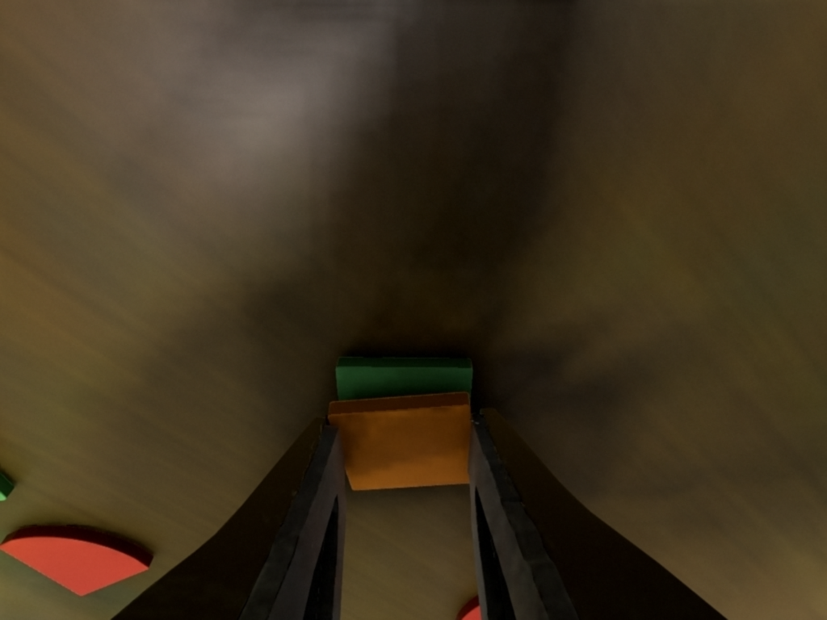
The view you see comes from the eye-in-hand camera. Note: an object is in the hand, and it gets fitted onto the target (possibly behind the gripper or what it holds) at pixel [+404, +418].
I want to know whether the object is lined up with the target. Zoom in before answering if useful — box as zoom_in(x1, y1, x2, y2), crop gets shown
zoom_in(300, 330, 530, 560)
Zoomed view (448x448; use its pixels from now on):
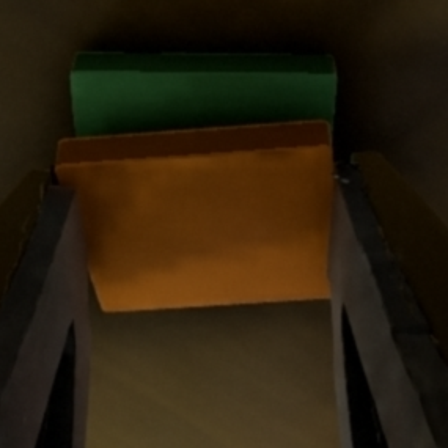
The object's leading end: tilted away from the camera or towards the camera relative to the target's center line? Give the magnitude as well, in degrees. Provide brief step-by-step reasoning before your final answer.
If it were straight, the object would be seen about 47° from end-on
It's seen about 55° from end-on
Its back end leans 55 - 47 = 8° away from the camera, so its leading end points towards the camera
So: towards, 8°
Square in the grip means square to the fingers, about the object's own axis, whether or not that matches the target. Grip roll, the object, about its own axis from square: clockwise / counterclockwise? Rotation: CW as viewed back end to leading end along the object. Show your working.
Across its leading end, its midline runs from (82, 217) to (333, 200)
Square in the fingers, that would run from (81, 211) to (333, 206)
So it's rolled about 5° counterclockwise
So: counterclockwise
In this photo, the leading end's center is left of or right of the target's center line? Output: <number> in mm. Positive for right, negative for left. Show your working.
Leading end at (207, 208), target at (203, 172)
Gap along the axis ≈ 2.3 mm
Pushed straight on, it lands at (207, 191)
Its miss has a component of 4.3 px right
Scale that way ≈ 10.08 px/mm
Offset = 4.3 / 10.08 = 0.4 mm
So: +0.4
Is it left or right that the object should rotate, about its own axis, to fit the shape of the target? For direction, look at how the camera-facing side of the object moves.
right
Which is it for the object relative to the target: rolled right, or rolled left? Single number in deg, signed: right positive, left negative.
-6
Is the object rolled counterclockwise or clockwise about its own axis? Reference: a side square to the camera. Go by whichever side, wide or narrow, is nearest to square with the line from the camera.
counterclockwise
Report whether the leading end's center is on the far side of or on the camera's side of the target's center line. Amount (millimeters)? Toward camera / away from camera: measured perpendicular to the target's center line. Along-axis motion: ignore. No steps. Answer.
far side, 2.7 mm
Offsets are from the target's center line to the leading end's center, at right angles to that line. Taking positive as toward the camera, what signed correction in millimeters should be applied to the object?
+2.7 mm
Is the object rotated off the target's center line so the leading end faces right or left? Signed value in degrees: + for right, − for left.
-1
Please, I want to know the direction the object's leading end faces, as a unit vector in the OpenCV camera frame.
[-0.01, -0.66, 0.75]
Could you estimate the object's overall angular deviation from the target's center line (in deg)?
8°
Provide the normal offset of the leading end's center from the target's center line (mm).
2.7 mm
